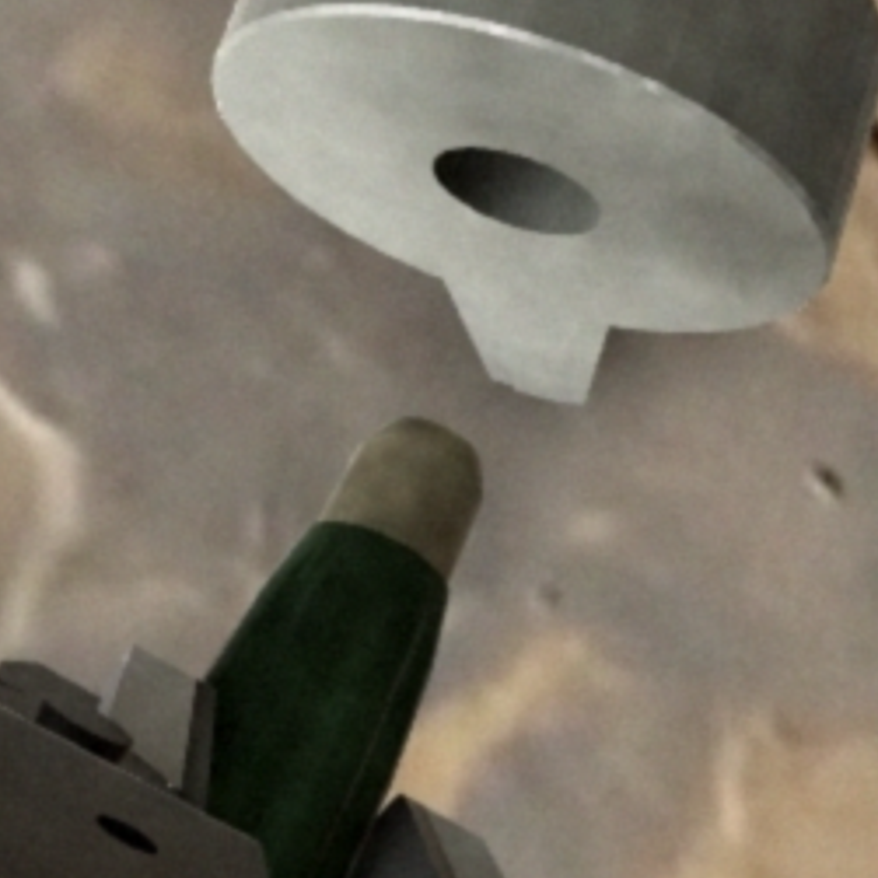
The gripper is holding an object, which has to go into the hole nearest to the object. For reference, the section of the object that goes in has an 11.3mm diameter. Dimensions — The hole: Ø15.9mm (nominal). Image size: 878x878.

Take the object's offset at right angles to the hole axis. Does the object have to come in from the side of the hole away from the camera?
No
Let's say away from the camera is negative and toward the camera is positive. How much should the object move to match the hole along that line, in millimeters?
-9.2 mm
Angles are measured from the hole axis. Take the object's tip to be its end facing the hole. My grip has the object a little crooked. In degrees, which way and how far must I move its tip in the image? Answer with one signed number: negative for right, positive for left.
6.6°
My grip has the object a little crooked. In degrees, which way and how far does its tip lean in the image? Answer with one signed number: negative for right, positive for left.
-6.6°
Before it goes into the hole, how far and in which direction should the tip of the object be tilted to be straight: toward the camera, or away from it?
11.9° toward the camera
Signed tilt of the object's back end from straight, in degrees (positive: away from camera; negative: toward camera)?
-11.9°
